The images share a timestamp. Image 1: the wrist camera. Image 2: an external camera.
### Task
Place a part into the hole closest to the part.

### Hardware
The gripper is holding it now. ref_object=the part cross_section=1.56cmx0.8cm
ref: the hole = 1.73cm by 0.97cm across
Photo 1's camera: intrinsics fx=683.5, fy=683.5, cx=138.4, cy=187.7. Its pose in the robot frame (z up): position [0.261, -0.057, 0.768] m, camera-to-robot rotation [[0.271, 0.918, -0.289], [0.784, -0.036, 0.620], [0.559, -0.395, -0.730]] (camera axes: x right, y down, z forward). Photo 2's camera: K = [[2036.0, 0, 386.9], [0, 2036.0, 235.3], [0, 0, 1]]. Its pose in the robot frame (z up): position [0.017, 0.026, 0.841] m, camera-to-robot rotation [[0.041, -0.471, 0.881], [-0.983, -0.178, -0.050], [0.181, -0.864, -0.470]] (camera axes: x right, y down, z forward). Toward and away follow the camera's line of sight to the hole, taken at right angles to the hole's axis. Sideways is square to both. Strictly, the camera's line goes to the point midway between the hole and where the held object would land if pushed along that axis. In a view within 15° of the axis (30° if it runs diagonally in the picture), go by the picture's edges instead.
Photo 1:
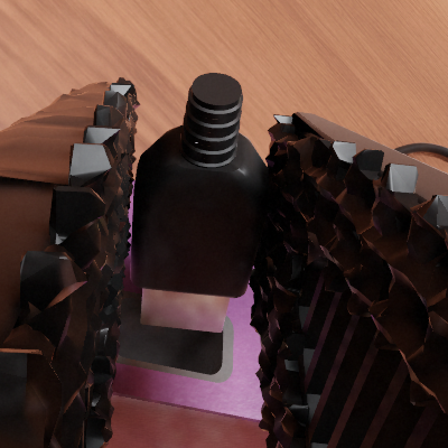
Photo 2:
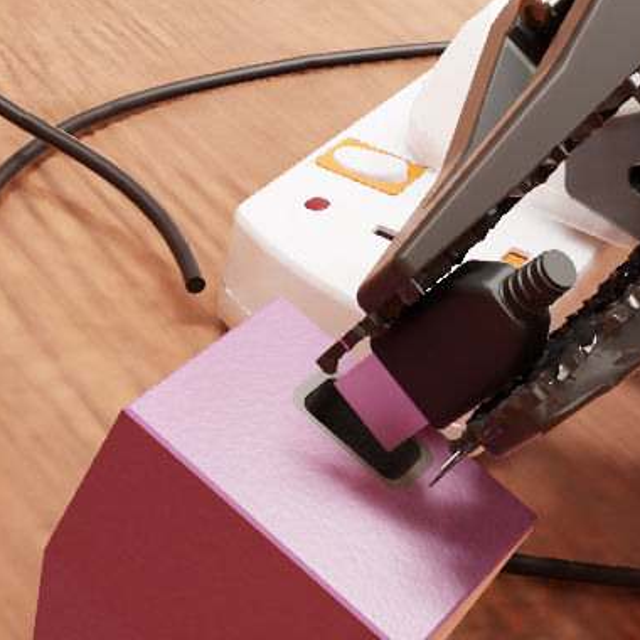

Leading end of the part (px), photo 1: (181, 315)
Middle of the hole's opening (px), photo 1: (169, 335)
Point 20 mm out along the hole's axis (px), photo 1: (216, 279)
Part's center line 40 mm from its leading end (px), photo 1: (212, 113)
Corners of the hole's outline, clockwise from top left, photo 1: (118, 295), (223, 317), (221, 377), (110, 355)
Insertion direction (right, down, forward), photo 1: [-0.27, 0.53, 0.80]
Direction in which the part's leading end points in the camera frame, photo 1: [-0.03, 0.67, 0.75]
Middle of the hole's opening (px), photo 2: (363, 428)
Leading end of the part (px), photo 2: (370, 409)
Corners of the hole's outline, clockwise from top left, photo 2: (297, 402), (334, 372), (427, 452), (392, 485)
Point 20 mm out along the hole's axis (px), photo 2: (426, 333)
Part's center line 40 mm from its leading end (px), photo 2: (544, 279)
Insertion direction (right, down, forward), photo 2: [-0.43, 0.68, 0.59]
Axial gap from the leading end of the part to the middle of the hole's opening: 4.7 mm
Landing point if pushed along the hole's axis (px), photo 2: (355, 431)
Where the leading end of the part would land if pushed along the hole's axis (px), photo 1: (172, 326)

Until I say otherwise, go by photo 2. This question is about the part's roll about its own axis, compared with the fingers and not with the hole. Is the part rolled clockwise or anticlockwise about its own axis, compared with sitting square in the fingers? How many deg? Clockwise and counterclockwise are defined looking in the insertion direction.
Clockwise, 2°

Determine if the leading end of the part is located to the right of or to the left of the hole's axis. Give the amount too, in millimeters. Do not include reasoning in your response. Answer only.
Left, 0.6 mm

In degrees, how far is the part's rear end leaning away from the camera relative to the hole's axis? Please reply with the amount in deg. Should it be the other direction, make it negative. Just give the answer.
-9

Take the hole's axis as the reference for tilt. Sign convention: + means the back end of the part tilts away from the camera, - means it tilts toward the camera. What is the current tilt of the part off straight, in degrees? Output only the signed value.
-9

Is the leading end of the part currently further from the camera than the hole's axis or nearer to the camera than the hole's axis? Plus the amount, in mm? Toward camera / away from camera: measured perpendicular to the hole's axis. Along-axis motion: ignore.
Nearer, 1.4 mm

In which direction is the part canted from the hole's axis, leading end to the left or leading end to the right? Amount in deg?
Left, 13°

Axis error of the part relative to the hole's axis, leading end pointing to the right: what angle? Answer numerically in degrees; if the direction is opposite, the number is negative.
-13

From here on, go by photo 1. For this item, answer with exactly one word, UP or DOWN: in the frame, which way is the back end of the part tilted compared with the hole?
UP

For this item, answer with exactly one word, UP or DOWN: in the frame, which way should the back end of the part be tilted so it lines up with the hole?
DOWN
